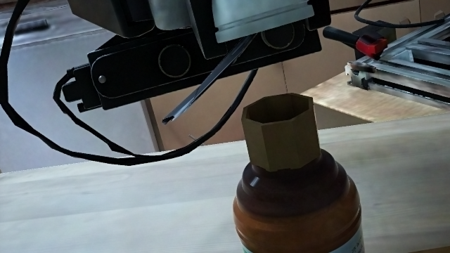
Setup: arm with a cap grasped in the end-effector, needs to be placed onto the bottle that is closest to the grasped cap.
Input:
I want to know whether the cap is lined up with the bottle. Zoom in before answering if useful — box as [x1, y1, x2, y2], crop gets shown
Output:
[170, 0, 390, 220]
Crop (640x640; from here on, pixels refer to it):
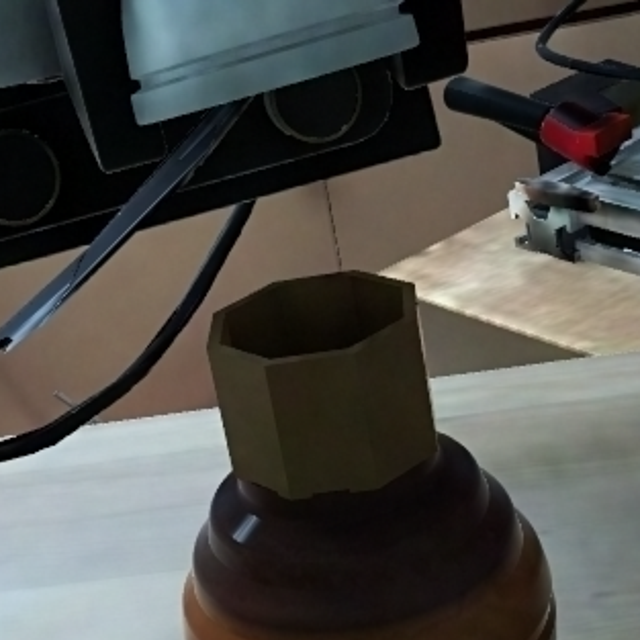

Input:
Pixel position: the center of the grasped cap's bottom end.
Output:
(277, 86)

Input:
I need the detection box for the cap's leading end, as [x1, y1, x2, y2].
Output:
[138, 44, 420, 126]

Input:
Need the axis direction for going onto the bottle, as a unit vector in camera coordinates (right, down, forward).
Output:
[0.20, 0.89, 0.40]

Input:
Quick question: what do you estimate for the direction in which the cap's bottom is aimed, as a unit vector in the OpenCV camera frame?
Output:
[0.28, 0.95, 0.15]

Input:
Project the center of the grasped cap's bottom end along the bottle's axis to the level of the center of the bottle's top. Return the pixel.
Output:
(320, 320)

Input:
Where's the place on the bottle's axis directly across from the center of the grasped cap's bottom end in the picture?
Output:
(269, 83)

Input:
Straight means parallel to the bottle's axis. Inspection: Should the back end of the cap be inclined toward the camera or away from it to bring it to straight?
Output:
The back end should be inclined 14.4° toward the camera.

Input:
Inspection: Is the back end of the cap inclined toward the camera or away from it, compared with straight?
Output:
The back end is inclined 14.4° away from the camera.

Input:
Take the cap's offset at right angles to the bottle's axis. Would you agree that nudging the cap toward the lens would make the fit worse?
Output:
Yes

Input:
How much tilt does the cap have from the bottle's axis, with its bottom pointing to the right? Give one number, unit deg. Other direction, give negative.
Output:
4.9

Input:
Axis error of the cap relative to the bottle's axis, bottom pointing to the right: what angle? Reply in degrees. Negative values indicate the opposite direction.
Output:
4.9
